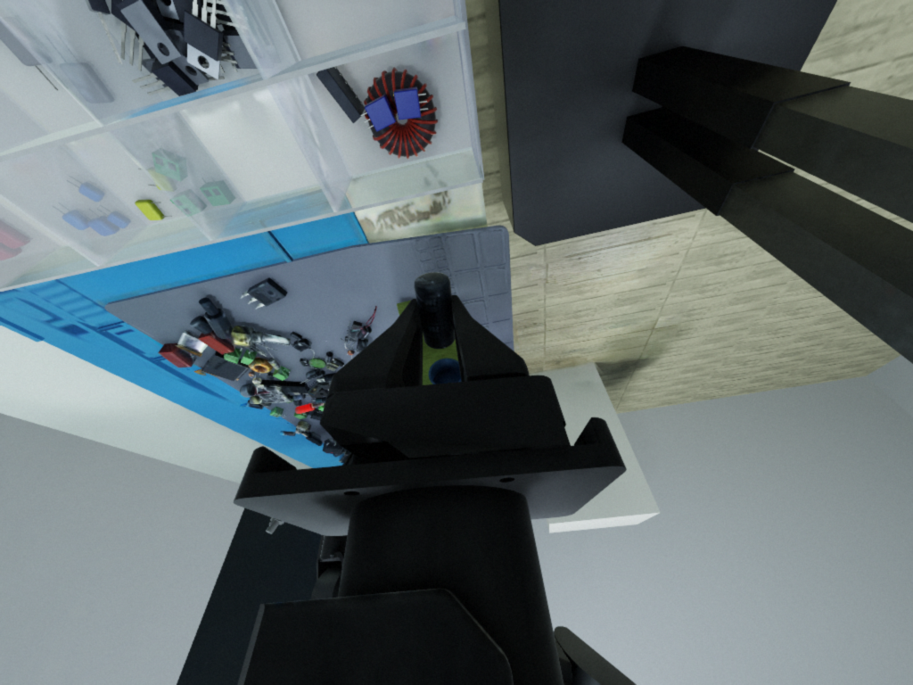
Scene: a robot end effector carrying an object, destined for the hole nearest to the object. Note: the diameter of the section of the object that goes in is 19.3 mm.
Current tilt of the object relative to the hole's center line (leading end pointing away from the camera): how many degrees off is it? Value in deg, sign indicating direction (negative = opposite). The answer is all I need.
-11
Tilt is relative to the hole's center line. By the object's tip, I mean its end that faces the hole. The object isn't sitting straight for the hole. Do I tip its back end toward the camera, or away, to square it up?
Toward
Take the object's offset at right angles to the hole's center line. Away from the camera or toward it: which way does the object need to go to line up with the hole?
toward
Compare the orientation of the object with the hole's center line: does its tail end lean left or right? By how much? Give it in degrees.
0°
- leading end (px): (440, 340)
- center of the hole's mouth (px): (446, 372)
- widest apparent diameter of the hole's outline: 32 px
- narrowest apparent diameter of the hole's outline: 27 px
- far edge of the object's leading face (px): (439, 330)
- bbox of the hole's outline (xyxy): [430, 359, 462, 386]
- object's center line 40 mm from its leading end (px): (431, 280)
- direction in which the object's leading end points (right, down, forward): [0.08, 0.76, 0.64]
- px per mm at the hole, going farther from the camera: 1.3
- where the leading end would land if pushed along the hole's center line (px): (443, 359)
